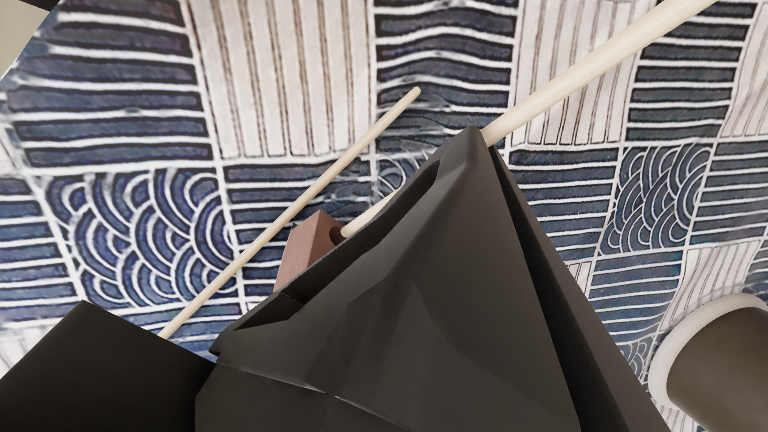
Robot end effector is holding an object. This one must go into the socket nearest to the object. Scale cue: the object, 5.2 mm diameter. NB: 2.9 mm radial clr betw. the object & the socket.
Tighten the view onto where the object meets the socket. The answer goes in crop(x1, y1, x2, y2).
crop(320, 180, 420, 280)
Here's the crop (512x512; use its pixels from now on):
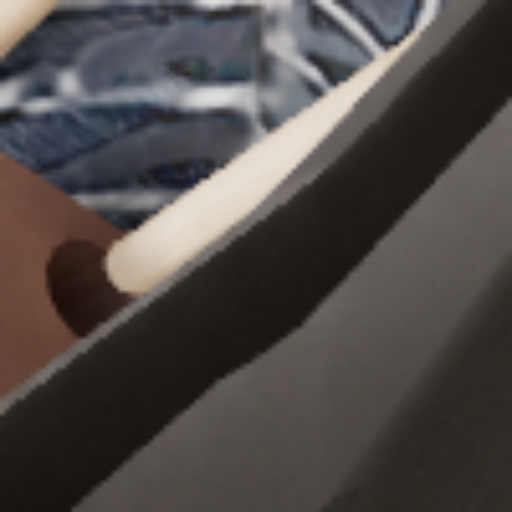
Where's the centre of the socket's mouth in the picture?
(93, 293)
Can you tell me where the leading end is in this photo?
(128, 269)
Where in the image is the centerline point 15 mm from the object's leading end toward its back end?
(214, 212)
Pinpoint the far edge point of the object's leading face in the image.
(148, 256)
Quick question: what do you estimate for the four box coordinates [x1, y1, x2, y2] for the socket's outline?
[46, 239, 138, 349]
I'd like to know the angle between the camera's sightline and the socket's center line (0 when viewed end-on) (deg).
50
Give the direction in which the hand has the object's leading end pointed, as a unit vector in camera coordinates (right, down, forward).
[-0.57, 0.36, 0.74]
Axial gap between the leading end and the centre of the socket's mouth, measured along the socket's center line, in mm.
2 mm
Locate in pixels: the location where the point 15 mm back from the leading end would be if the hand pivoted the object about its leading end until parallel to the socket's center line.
(244, 196)
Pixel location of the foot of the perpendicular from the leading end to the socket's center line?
(106, 285)
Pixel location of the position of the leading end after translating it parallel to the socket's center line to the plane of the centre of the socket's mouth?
(116, 277)
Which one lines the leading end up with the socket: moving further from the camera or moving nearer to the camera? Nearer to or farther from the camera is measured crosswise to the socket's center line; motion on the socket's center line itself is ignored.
nearer
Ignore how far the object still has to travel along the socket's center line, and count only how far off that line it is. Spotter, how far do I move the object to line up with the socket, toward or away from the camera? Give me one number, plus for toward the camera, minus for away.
+4 mm
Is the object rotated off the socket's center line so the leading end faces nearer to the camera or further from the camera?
further
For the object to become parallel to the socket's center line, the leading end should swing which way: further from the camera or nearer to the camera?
nearer
